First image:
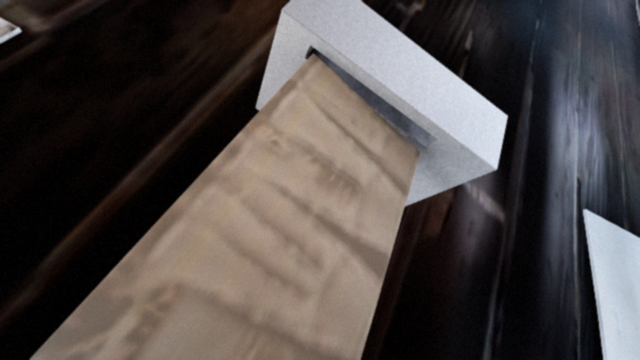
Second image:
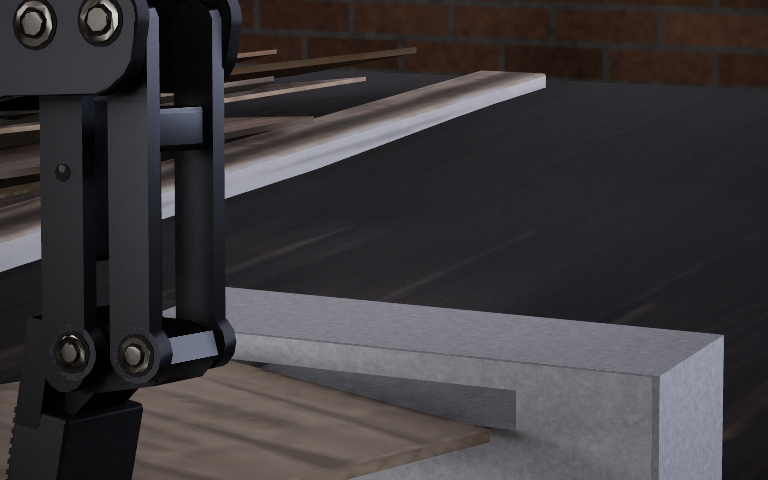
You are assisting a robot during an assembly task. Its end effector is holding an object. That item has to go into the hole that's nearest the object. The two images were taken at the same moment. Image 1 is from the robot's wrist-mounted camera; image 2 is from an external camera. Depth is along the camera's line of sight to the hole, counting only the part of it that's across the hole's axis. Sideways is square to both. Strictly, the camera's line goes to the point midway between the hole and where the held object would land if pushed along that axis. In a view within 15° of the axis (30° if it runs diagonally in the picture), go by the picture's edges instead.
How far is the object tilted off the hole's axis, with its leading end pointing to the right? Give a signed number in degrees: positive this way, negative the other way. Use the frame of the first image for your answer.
-1
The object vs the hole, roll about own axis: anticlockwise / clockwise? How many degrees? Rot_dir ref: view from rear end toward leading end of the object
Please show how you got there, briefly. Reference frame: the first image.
Across its leading end, its midline runs from (311, 55) to (418, 153)
Matched to the hole, that would run from (307, 62) to (425, 148)
So it's rolled about 8° clockwise
Answer: Clockwise, 8°
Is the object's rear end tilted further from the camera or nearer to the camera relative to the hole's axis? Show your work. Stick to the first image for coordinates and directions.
Leading end at (368, 107)
50 mm back along its center line: (323, 190)
If it were straight, that would be at (316, 198)
The difference has a component of 8.7 px nearer to the camera
At about 1.25 px/mm, that's 8.7 / 1.25 = 7.0 mm
Its rear end leans asin(7.0 / 50) = 8° that way, so its leading end points further from the camera
Answer: Nearer
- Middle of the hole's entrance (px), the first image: (371, 99)
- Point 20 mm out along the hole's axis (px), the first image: (354, 129)
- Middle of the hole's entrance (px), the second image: (354, 391)
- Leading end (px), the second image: (343, 396)
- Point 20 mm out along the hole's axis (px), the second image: (306, 416)
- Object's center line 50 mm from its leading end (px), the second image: (211, 423)
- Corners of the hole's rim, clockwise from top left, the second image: (202, 355), (516, 390), (516, 430), (203, 393)
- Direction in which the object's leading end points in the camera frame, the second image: [0.45, -0.04, 0.89]
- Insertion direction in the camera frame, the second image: [0.45, -0.18, 0.88]
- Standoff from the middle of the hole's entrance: 5.5 mm
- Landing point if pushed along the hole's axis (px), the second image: (356, 390)
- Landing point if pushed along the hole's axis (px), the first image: (372, 99)
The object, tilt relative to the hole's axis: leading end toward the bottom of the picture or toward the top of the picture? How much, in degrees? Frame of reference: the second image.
Down, 7°
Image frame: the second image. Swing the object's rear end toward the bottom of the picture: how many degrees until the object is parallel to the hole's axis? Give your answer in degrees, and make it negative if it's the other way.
+7
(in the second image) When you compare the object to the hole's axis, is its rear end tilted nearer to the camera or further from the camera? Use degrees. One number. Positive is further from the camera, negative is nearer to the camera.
-4
